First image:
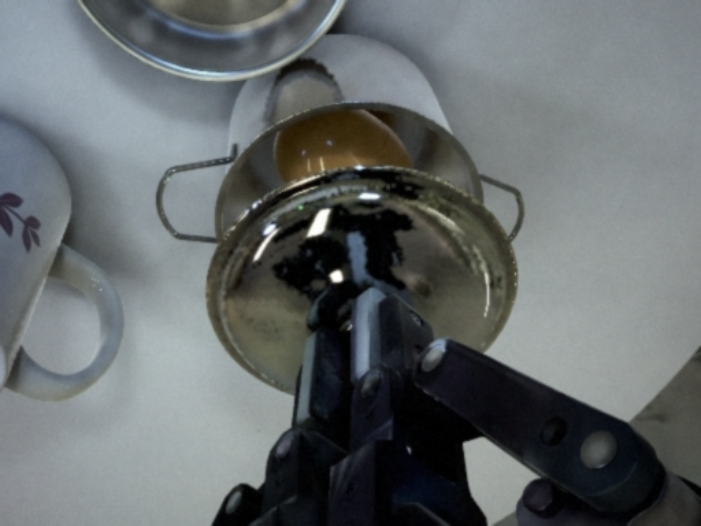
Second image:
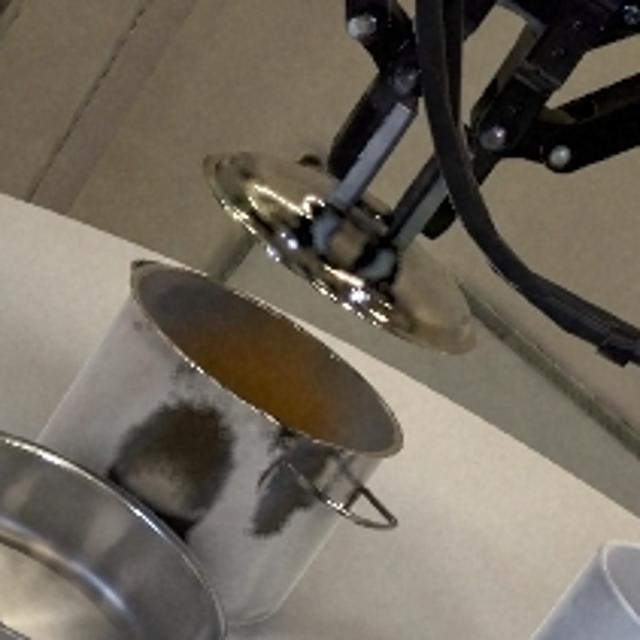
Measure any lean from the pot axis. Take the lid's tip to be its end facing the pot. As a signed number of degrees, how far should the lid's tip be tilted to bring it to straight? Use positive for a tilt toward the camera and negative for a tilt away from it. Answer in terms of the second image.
+2°
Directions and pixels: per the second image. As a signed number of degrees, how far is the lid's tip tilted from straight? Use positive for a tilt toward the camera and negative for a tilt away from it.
-2°
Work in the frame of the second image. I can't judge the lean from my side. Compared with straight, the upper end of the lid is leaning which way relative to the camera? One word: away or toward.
toward
